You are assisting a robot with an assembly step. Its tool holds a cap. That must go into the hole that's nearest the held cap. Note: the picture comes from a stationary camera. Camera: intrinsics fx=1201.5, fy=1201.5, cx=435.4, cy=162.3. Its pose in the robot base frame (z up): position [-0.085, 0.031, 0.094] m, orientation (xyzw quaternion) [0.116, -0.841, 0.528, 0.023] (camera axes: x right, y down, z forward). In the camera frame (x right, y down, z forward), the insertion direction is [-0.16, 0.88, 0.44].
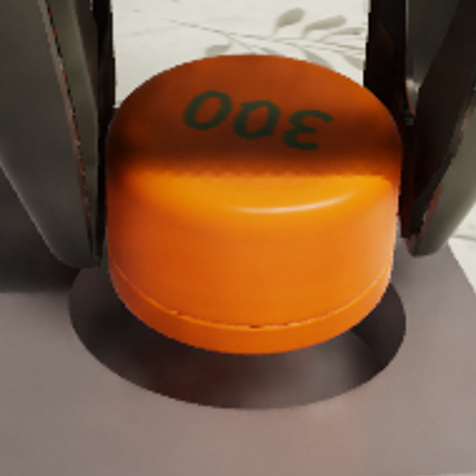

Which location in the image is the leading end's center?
(252, 255)

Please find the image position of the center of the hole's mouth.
(242, 302)

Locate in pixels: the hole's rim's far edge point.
(251, 219)

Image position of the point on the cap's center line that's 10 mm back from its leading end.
(255, 182)

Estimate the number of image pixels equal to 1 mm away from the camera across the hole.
5.2

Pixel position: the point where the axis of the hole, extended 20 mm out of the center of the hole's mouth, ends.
(259, 139)

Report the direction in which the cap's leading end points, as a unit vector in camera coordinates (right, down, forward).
[-0.12, 0.80, 0.59]

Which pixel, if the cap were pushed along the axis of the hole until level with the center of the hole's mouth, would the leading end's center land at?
(248, 293)

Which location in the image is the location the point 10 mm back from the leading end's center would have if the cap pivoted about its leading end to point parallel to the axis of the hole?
(261, 174)

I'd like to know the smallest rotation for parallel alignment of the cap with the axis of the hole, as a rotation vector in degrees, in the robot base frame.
[10, -1, 0]

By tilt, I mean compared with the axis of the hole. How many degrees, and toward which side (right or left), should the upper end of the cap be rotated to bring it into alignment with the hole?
3° to the right

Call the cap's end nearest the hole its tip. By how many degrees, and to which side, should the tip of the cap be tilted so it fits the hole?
3° to the left

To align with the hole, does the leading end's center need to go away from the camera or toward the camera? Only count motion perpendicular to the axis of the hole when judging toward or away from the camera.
Toward

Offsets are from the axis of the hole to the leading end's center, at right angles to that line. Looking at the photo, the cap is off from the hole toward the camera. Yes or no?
No

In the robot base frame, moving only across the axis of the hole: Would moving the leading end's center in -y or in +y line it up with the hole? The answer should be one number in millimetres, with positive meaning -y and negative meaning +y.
-2

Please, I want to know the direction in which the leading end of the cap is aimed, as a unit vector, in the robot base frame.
[-0.01, -0.17, -0.99]

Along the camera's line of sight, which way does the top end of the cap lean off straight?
Toward the camera

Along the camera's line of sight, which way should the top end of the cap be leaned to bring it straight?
Away from the camera

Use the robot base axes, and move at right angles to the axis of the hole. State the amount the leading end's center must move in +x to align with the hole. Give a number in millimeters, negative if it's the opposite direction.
0
